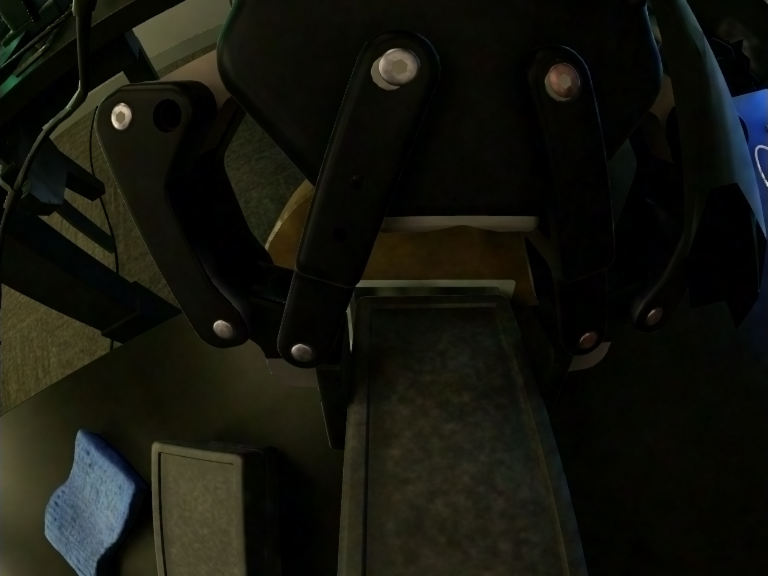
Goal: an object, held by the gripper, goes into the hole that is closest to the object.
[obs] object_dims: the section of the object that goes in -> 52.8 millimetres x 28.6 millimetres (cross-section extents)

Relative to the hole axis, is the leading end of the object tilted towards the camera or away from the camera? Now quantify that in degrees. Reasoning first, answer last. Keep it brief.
If it were straight, the object would be seen about 45° from end-on
It's seen about 45° from end-on
Its tail end leans 45 - 45 = 0°
Final answer: 0°
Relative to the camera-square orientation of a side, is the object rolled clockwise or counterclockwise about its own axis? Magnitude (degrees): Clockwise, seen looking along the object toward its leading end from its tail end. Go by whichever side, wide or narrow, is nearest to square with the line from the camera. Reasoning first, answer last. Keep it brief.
Across its leading end, its midline runs from [360, 323] to [497, 320]
Square to the camera, that would run from [361, 332] to [498, 312]
So it's rolled about 10° clockwise
Final answer: clockwise, 10°
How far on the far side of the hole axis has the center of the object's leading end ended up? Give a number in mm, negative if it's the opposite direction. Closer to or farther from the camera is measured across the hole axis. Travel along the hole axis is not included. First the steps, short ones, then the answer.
Leading end at [430, 322], hole at [423, 317]
Gap along the axis ≈ 3.2 mm
Pushed straight in, it lands at [429, 316]
Its miss has a component of 0.3 px towards the camera
Scale that way ≈ 1.94 px/mm
Offset = 0.3 / 1.94 = 0.2 mm
Final answer: -0.2
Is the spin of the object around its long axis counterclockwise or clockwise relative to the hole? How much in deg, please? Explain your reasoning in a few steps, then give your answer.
Across its leading end, its midline runs from [360, 323] to [497, 320]
Matched to the hole, that would run from [360, 323] to [497, 320]
So it's rolled about 0°
Final answer: 0°
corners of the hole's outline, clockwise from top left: [348, 287], [500, 286], [486, 342], [354, 344]
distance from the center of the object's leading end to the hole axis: 2.3 mm
